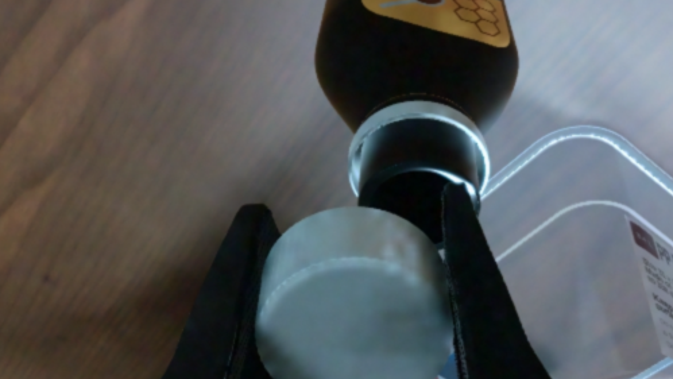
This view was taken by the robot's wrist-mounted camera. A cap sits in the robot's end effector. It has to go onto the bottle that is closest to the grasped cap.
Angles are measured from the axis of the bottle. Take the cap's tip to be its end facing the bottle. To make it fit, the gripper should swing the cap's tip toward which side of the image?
Right

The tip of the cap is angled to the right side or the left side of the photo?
It is angled to the left side.

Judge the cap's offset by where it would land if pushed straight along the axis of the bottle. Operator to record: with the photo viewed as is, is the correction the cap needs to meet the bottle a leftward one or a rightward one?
Rightward

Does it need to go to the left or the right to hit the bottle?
right

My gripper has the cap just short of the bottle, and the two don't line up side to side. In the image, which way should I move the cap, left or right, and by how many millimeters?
Right, 11.3 mm

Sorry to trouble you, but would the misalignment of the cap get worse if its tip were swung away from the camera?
Yes

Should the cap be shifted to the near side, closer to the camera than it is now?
No
